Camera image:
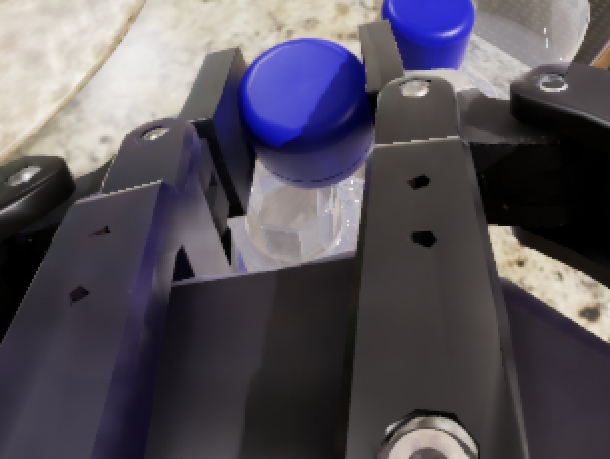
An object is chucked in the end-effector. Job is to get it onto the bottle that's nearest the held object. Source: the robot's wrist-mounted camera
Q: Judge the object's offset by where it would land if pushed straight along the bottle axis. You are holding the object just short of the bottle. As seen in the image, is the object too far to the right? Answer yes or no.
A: Yes
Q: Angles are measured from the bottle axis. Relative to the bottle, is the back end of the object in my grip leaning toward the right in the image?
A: No
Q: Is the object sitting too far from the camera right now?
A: Yes
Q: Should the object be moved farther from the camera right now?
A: No
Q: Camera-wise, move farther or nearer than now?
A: Nearer
